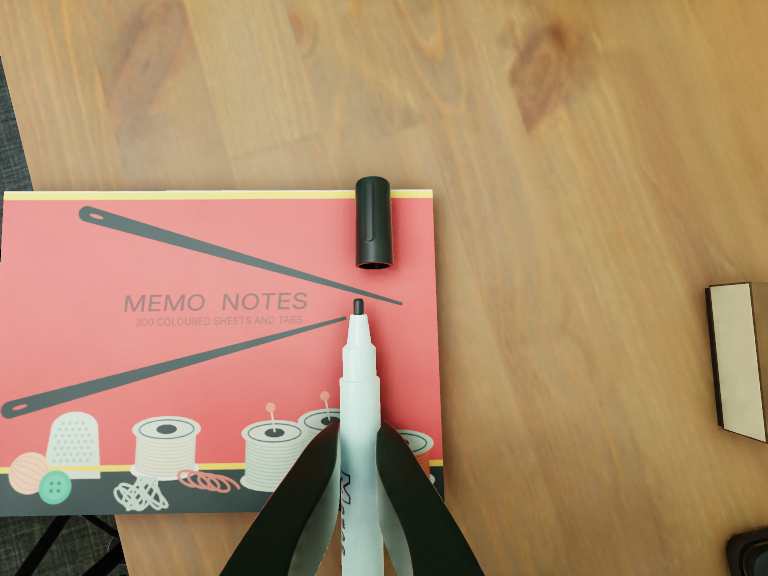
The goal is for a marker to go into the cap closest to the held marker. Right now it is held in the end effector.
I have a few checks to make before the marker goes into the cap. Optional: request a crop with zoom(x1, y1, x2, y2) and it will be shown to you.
zoom(250, 200, 430, 380)
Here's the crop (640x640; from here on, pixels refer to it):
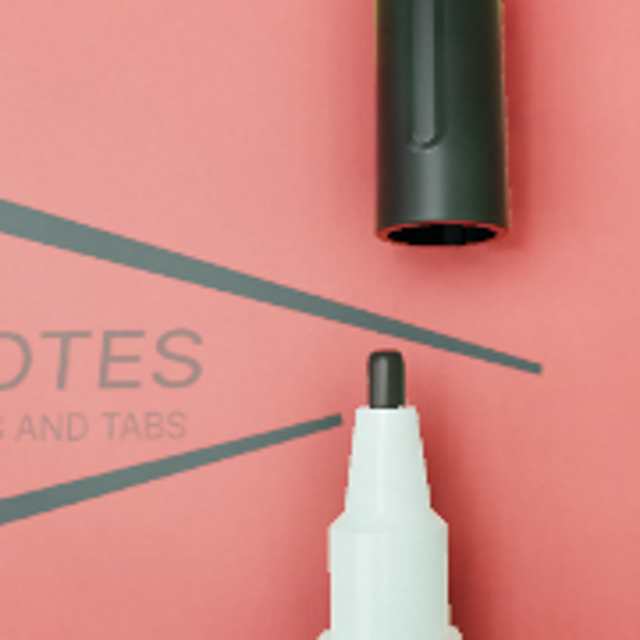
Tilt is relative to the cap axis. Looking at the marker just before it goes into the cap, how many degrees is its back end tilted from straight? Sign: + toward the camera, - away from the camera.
-6°
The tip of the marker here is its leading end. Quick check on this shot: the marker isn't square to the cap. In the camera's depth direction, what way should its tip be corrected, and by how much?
Away from the camera, 6°
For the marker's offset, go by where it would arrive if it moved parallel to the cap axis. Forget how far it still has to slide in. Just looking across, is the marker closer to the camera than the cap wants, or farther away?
closer
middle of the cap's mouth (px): (442, 235)
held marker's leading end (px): (385, 349)
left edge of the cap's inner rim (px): (386, 235)
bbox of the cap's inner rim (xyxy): [387, 223, 496, 245]
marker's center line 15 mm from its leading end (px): (387, 495)
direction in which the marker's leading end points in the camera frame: [-0.02, -1.00, 0.03]
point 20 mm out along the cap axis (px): (445, 415)
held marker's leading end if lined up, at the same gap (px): (444, 356)
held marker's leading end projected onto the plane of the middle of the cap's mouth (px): (384, 220)
